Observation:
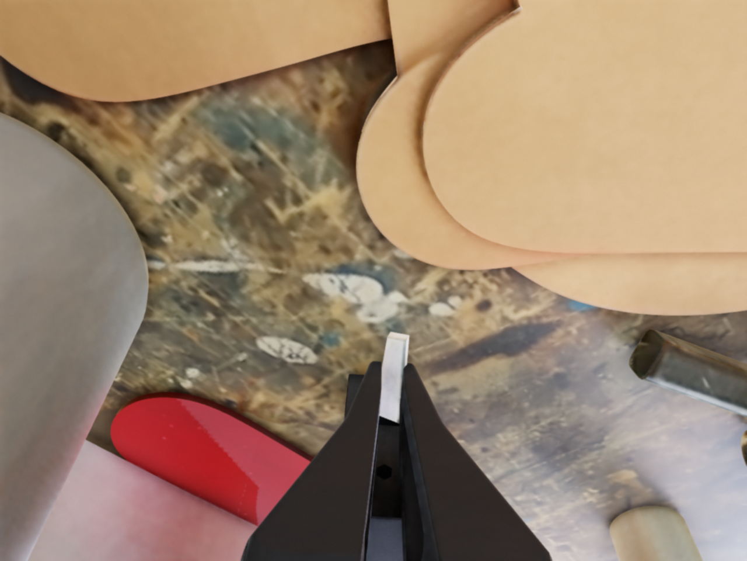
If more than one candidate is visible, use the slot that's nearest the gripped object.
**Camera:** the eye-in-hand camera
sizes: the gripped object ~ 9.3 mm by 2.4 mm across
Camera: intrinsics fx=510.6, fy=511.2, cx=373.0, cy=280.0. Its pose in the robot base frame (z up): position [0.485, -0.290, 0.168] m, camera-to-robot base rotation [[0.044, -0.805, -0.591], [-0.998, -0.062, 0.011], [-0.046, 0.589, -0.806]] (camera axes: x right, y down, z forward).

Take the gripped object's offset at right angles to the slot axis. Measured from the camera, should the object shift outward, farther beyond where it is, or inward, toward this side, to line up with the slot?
Outward

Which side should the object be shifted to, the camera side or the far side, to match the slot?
The far side, 2.3 mm.

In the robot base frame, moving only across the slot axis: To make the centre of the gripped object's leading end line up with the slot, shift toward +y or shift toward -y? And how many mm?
0.5 mm +y

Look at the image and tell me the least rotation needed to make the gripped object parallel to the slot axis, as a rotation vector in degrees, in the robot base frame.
[0, 2, 1]

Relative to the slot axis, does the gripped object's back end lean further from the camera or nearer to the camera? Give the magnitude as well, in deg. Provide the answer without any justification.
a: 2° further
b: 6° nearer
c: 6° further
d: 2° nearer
d

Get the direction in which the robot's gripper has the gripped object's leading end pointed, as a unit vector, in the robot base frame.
[-1.00, 0.02, -0.04]

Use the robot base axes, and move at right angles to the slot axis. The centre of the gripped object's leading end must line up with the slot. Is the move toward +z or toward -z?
-z

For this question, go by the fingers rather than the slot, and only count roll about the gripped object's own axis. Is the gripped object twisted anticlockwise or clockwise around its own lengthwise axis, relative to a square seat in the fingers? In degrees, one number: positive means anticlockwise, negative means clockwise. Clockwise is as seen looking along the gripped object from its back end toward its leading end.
-23

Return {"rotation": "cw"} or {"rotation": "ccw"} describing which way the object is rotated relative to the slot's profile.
{"rotation": "cw"}

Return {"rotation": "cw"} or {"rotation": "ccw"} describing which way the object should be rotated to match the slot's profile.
{"rotation": "ccw"}

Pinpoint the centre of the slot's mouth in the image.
(385, 418)

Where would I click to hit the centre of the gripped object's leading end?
(388, 416)

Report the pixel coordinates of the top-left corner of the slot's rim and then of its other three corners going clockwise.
(368, 411), (403, 413), (404, 426), (367, 424)

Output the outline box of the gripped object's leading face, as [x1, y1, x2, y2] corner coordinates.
[373, 408, 402, 424]

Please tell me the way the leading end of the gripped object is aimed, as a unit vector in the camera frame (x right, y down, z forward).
[-0.06, 0.78, 0.62]

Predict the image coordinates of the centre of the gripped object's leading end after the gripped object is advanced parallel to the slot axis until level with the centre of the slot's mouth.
(387, 424)
